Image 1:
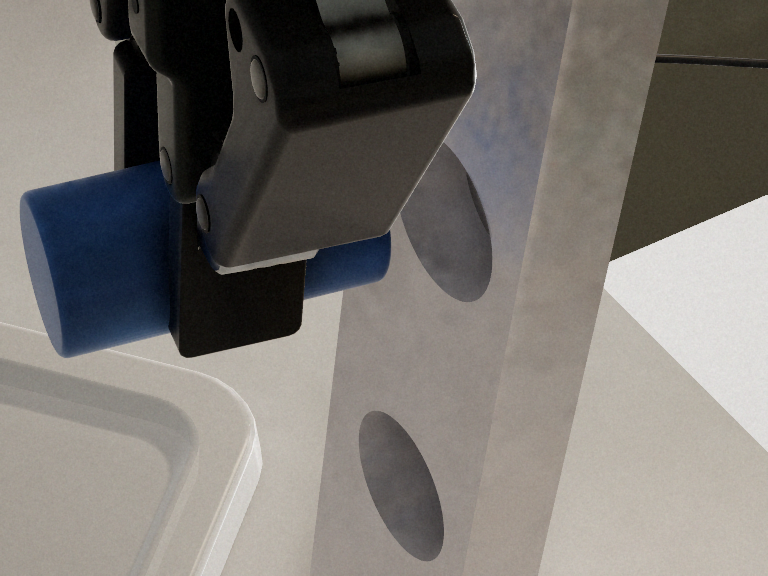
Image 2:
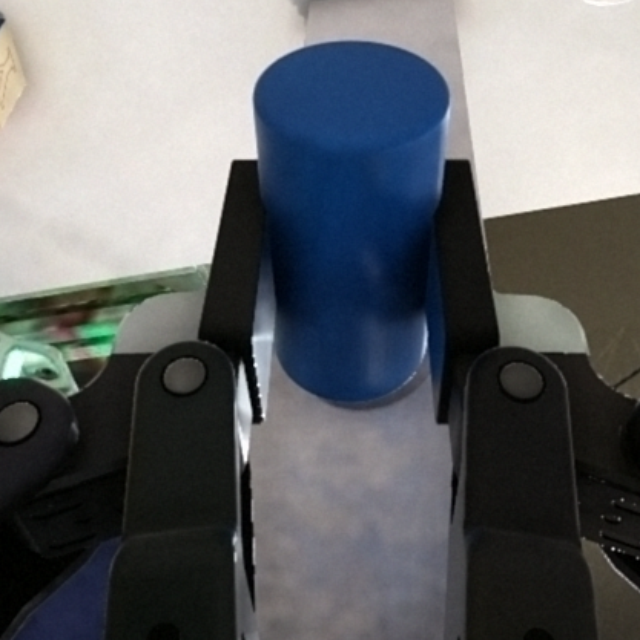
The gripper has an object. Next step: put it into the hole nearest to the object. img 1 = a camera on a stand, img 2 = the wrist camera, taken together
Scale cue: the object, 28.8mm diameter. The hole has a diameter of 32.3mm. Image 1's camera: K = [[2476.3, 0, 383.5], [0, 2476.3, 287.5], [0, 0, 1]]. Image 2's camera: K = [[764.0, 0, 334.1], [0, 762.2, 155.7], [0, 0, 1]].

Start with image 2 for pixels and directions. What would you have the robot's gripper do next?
Swing the object's back end 11° to the left, pivoting on its leading end. Move the object 0.30 cm to the right and 1.13 cm away from the viewer. Then slide it straight in.
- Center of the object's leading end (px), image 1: (364, 199)
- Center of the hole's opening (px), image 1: (442, 216)
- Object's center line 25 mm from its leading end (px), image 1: (226, 232)
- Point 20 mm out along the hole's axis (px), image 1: (346, 251)
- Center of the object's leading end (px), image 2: (349, 340)
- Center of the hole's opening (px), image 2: (366, 342)
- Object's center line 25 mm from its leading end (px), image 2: (350, 246)
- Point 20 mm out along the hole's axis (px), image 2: (348, 284)
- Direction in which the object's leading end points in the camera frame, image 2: [0.01, 0.79, 0.61]
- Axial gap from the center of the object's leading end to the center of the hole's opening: 1.74 cm
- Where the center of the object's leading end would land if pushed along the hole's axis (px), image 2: (365, 390)
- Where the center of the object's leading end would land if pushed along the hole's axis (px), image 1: (449, 169)
